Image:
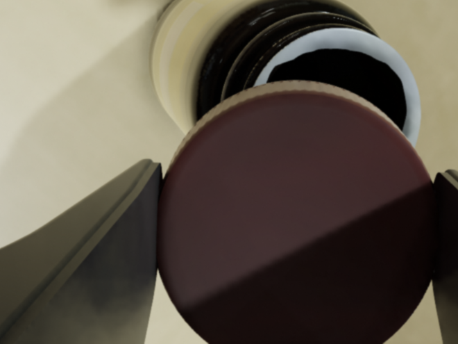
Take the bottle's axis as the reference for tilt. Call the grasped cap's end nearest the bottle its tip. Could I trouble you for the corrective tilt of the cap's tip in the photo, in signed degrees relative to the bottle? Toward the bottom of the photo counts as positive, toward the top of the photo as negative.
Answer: -5°

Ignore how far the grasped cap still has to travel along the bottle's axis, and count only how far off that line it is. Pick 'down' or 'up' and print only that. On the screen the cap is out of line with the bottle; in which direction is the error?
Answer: down

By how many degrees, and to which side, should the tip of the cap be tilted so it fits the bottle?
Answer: 16° to the left

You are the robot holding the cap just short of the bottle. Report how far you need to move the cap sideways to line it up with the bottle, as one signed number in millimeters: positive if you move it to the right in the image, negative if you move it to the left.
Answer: +18 mm

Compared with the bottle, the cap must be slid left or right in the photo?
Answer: Right

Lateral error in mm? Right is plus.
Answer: -18 mm
